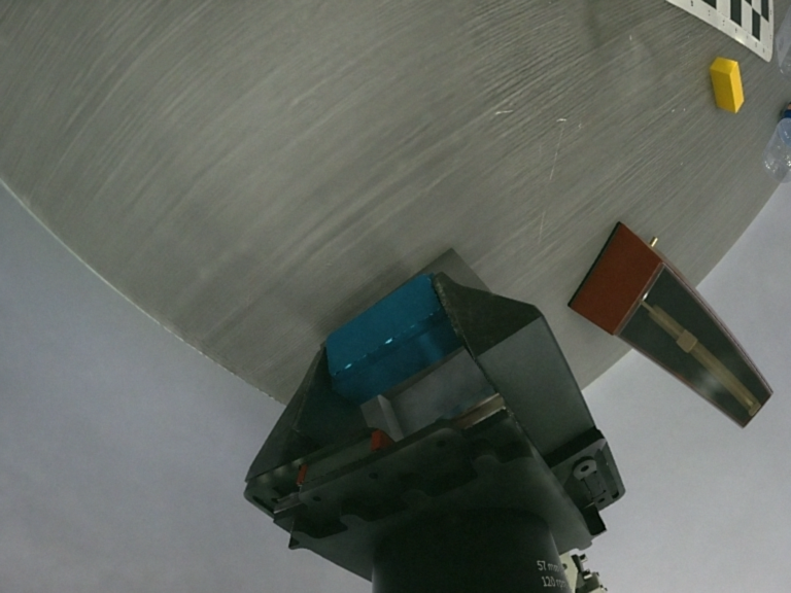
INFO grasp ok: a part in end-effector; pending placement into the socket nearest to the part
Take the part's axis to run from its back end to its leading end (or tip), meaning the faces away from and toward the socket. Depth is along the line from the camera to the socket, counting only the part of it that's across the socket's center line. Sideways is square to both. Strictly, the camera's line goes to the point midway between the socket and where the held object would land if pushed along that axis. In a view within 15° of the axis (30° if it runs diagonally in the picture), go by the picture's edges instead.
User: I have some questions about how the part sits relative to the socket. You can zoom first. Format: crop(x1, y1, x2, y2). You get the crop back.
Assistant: crop(290, 250, 550, 510)
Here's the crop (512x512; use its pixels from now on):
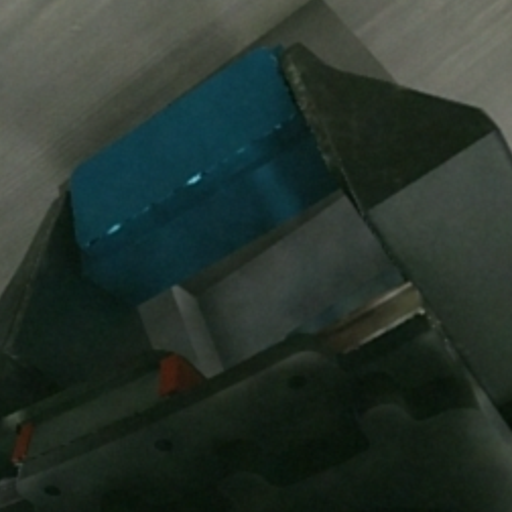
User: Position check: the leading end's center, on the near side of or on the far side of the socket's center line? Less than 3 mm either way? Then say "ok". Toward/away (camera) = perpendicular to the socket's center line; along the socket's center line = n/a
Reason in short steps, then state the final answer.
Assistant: Leading end at (227, 199), socket at (292, 259)
Gap along the axis ≈ 19.0 mm
Pushed straight in, it lands at (262, 232)
Its miss has a component of 40.0 px to the far side
Scale that way ≈ 3.04 px/mm
Offset = 40.0 / 3.04 = 13.2 mm
Answer: Far side
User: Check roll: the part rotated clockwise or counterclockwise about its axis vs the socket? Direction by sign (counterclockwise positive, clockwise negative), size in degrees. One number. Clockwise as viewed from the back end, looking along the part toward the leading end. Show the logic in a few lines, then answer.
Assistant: Across its leading end, its midline runs from (125, 259) to (337, 130)
Matched to the socket, that would run from (127, 268) to (332, 122)
So it's rolled about 6° clockwise
Answer: -6
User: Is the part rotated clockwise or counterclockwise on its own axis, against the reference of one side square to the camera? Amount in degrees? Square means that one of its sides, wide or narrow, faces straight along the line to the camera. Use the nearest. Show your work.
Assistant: Across its leading end, its midline runs from (125, 259) to (337, 130)
Square to the camera, that would run from (137, 290) to (315, 106)
So it's rolled about 21° clockwise
Answer: 21° clockwise
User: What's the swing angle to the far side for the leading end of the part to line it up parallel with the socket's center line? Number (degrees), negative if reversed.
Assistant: +3
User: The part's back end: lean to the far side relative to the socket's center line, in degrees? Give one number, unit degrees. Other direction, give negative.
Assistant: +3
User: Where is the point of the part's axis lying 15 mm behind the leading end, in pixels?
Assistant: (193, 166)
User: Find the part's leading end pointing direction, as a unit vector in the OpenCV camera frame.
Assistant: [0.54, 0.60, 0.60]
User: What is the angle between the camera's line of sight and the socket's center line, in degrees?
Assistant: 36
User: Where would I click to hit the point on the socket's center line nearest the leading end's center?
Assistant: (257, 226)
